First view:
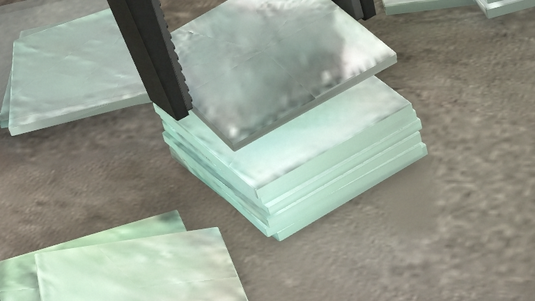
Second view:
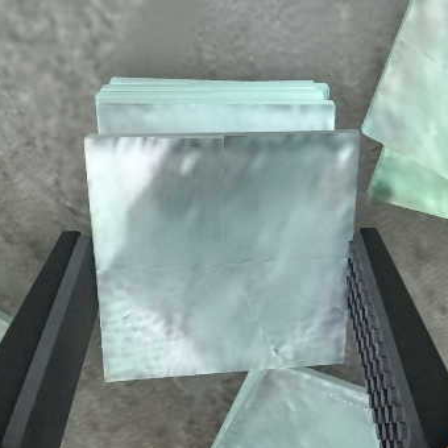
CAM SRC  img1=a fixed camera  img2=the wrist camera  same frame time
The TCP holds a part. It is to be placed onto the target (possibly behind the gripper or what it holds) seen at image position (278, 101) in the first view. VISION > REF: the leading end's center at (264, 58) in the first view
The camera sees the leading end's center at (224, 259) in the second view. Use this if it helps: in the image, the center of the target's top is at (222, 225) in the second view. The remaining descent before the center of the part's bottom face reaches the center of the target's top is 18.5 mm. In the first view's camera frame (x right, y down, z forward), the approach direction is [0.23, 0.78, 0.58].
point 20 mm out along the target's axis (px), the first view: (265, 53)
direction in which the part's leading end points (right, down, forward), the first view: [0.17, 0.75, 0.64]
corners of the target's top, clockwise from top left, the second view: (95, 103), (341, 104), (325, 324), (119, 328)
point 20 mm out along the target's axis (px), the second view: (221, 262)
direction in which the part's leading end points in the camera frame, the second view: [-0.04, -0.38, 0.92]
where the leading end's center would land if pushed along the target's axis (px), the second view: (224, 225)
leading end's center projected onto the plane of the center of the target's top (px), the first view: (276, 102)
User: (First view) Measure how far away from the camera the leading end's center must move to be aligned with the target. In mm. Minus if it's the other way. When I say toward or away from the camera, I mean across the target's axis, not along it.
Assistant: 0.2
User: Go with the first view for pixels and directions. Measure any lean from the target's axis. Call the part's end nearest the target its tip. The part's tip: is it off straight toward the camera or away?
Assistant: Away, by 4°.
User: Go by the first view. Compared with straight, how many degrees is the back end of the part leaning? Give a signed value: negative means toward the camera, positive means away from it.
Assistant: -4°
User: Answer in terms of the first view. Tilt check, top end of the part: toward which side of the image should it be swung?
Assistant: Left
